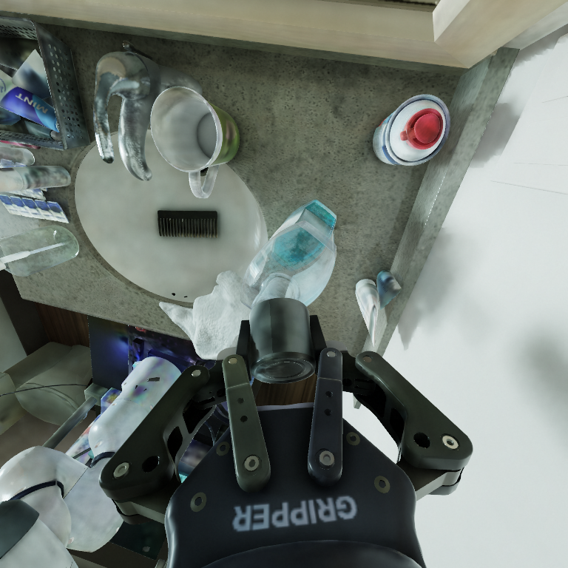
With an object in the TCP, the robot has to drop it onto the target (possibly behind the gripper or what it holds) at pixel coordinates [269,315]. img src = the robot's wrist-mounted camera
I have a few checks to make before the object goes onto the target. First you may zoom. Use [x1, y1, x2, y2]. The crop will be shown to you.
[210, 230, 390, 410]
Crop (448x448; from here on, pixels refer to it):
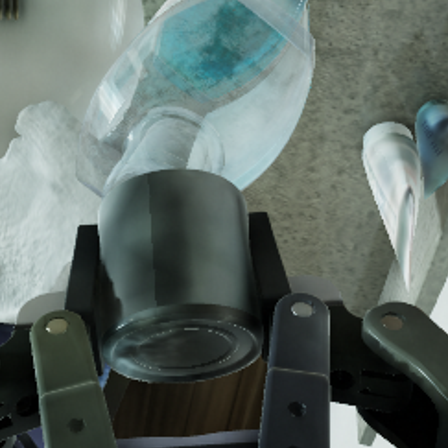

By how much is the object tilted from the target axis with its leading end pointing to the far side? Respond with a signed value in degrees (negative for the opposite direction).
-16

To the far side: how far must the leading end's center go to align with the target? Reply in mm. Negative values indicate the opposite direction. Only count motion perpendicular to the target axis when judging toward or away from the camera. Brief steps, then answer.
Leading end at (172, 213), target at (147, 213)
Gap along the axis ≈ 30.2 mm
Pushed straight on, it lands at (191, 163)
Its miss has a component of 62.7 px to the near side
Scale that way ≈ 2.44 px/mm
Offset = 62.7 / 2.44 = 25.7 mm
Answer: 25.7

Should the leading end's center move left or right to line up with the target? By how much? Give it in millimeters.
7.3 mm left
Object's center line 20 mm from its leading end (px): (177, 274)
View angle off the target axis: 37°
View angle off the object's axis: 55°
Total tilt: 26°
